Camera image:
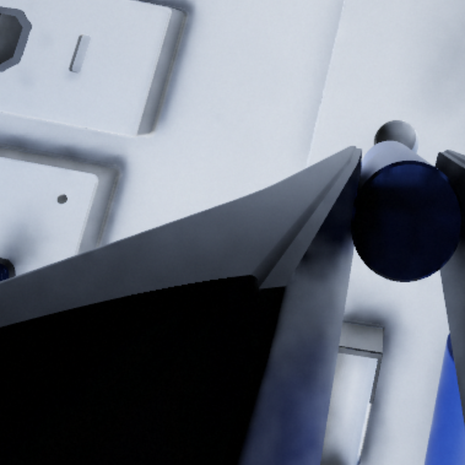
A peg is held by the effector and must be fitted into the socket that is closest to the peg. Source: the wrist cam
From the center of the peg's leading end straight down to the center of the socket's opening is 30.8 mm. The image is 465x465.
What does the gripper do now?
Swing the peg's back end 3° left and 5° down in the image, pivoting on its leading end. Shift the peg 2.7 mm right and 2.5 mm up in the image. Then guide it straight in.

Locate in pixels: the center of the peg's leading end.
(389, 169)

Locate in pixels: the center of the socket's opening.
(396, 142)

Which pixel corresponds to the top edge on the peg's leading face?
(389, 140)

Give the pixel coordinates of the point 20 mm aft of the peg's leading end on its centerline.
(394, 182)

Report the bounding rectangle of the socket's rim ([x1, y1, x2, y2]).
[373, 120, 418, 165]

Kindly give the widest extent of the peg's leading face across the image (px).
59

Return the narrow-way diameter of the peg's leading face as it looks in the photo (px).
56

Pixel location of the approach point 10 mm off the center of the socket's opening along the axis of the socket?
(397, 147)

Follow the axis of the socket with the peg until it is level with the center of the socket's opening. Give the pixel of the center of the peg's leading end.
(389, 149)

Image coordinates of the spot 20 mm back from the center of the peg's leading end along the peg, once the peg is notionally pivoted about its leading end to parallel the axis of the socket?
(388, 191)
